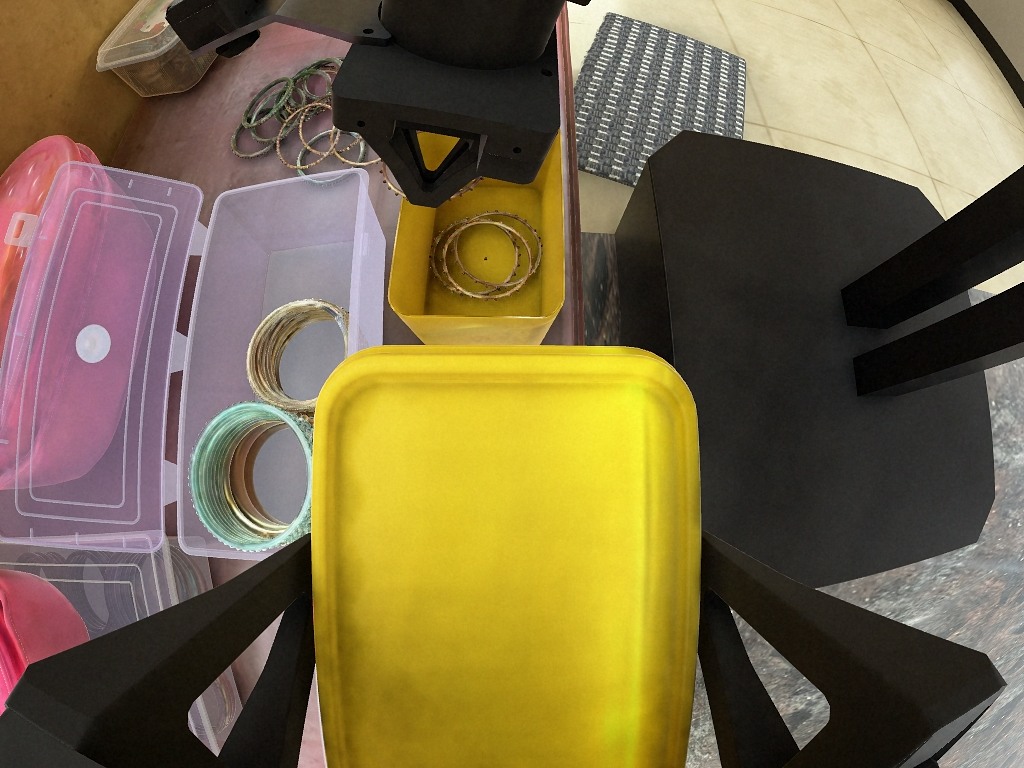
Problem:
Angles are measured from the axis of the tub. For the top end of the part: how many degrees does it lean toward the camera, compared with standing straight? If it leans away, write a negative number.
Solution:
-5°

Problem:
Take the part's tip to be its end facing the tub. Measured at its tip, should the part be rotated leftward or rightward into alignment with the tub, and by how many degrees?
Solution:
Rightward, 3°

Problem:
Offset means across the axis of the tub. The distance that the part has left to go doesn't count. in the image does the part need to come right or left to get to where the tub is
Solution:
right

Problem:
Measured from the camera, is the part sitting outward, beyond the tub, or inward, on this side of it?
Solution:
Outward
